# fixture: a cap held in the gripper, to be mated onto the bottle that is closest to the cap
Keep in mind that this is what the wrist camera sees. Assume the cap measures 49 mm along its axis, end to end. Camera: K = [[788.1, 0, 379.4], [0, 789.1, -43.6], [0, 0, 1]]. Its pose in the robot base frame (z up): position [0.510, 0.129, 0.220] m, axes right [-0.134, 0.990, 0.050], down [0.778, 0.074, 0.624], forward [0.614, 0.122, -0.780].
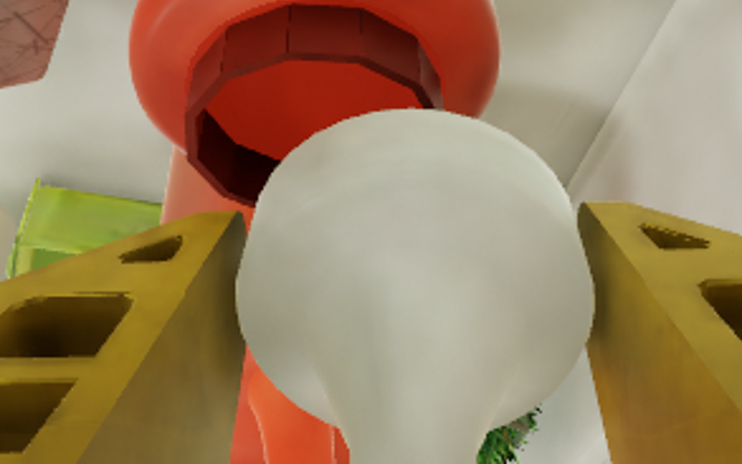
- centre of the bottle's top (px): [315, 145]
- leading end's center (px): [413, 242]
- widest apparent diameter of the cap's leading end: 322 px
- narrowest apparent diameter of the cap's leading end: 258 px
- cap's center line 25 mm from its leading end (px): [413, 424]
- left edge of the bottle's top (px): [183, 151]
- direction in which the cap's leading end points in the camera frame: [0.04, -0.36, 0.93]
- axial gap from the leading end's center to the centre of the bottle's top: 11 mm
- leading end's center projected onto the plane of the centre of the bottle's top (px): [406, 166]
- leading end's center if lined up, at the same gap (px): [314, 222]

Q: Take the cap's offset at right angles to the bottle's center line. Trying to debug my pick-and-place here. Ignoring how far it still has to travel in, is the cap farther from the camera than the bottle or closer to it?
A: Farther

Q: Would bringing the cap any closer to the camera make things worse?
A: No

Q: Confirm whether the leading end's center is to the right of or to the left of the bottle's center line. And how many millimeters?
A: right, 12 mm

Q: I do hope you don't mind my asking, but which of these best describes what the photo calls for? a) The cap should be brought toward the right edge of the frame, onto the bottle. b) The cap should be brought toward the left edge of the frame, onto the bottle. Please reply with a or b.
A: b

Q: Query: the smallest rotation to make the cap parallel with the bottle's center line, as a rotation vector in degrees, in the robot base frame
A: [-7, 17, 0]

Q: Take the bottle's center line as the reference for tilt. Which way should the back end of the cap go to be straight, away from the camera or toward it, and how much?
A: Away from the camera, 18 degrees.

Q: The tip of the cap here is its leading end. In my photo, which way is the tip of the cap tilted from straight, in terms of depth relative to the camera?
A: Away from the camera

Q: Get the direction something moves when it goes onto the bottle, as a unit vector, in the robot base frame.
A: [0.00, 0.00, -1.00]
